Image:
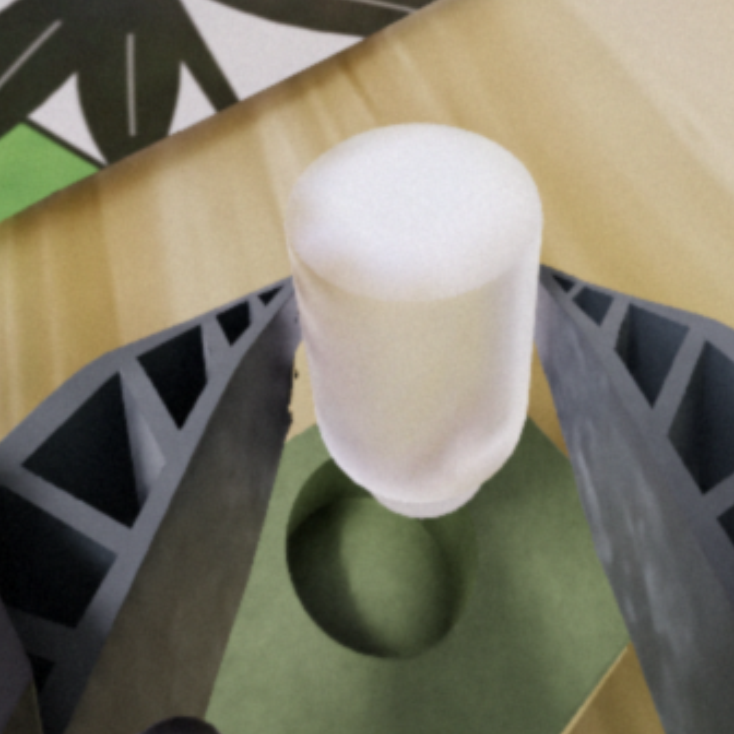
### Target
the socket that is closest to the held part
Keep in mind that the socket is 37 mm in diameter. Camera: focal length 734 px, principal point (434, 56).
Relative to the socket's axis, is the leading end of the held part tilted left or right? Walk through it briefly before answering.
Leading end at (424, 448)
50 mm back along its center line: (414, 229)
If it were straight, that would be at (512, 229)
The difference has a component of 88.7 px left
At about 7.61 px/mm, that's 88.7 / 7.61 = 11.7 mm
Its tail end leans asin(11.7 / 50) = 14° that way, so its leading end points right
Answer: right

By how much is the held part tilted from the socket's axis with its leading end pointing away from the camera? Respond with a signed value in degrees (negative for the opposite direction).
+7

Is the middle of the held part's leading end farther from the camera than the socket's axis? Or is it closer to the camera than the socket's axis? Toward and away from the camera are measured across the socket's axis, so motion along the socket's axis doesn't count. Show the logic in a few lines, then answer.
Leading end at (424, 448), socket at (384, 539)
Gap along the axis ≈ 31.7 mm
Pushed straight in, it lands at (384, 548)
Its miss has a component of 7.7 px closer to the camera
Scale that way ≈ 5.52 px/mm
Offset = 7.7 / 5.52 = 1.4 mm
Answer: closer
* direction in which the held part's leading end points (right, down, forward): [0.02, 0.85, 0.52]
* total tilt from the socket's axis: 15°
